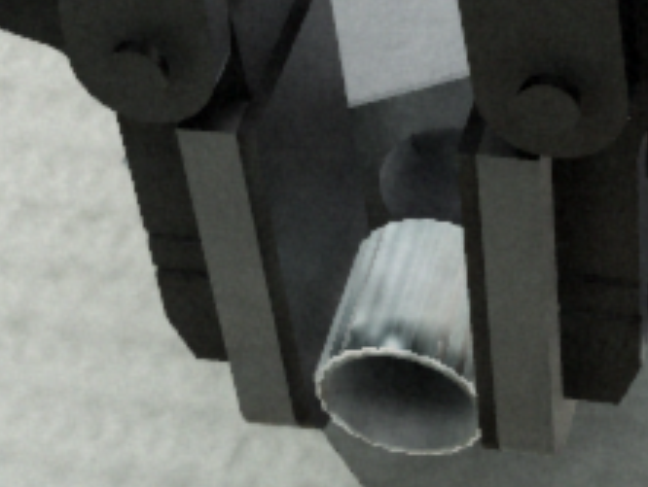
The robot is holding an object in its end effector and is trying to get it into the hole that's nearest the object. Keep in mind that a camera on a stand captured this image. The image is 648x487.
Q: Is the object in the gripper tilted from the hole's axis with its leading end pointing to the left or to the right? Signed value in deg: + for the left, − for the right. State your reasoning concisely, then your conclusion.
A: Leading end at [439, 267]
10 mm back along its center line: [415, 352]
If it were straight, that would be at [411, 344]
The difference has a component of 5.9 px to the right
At about 11.2 px/mm, that's 5.9 / 11.2 = 0.5 mm
Its tail end leans asin(0.5 / 10) = 3° that way, so its leading end points to the left
So: 3
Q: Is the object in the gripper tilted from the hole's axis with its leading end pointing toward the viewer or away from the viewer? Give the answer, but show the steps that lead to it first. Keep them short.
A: If it were straight, the object would be seen about 47° from end-on
It's seen about 52° from end-on
Its tail end leans 52 - 47 = 5° away from the viewer, so its leading end points toward the viewer
So: toward
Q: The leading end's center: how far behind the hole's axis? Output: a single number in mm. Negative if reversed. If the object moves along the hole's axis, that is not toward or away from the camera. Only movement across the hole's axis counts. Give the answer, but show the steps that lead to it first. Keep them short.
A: Leading end at [439, 267], hole at [465, 196]
Gap along the axis ≈ 9.8 mm
Pushed straight in, it lands at [464, 197]
Its miss has a component of 1.1 px away from the viewer
Scale that way ≈ 7.47 px/mm
Offset = 1.1 / 7.47 = 0.1 mm
So: 0.1
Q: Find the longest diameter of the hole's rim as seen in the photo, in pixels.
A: 179 px
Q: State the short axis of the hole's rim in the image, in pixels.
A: 126 px
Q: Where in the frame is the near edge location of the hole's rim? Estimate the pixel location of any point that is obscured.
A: [487, 135]
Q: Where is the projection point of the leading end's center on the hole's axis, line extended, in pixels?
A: [440, 267]
